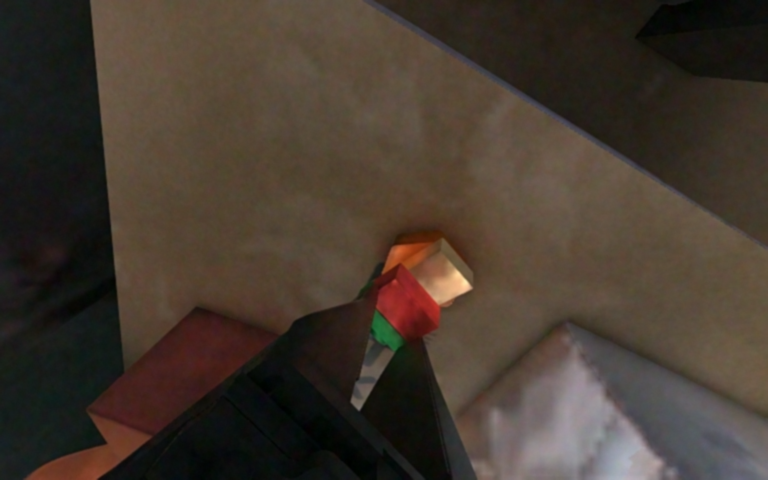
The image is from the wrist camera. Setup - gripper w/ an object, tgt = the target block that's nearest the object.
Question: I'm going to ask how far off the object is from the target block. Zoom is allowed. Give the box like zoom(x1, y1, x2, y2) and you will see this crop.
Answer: zoom(280, 150, 500, 370)
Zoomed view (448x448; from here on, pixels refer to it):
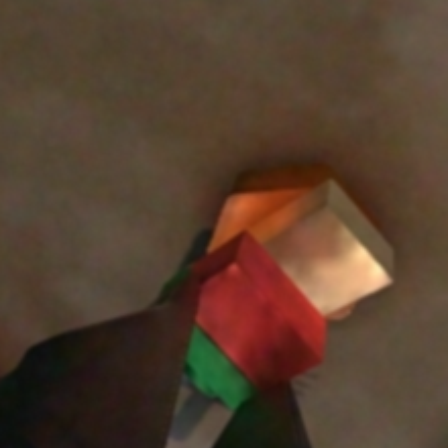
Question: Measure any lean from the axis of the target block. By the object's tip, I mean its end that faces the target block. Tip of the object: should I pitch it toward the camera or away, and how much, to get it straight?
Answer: Toward, 6°
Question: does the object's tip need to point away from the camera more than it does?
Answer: no
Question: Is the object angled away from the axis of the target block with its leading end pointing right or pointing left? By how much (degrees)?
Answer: Left, 1°
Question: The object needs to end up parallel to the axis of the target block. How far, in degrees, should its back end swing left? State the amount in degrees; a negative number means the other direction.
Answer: 1
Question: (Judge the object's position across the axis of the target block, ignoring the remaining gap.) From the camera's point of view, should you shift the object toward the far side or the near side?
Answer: The far side
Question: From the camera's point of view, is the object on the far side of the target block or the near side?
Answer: The near side
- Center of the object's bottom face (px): (244, 301)
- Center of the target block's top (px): (275, 291)
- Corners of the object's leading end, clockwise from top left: (163, 282), (246, 227), (328, 320), (242, 367)
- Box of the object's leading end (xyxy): [163, 227, 328, 367]
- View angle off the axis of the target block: 41°
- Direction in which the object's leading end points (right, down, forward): [0.21, -0.41, 0.89]
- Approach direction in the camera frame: [0.24, -0.50, 0.83]
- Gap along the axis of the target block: 17 mm
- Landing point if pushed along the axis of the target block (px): (256, 261)
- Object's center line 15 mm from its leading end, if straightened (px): (231, 343)
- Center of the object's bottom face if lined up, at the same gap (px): (265, 332)
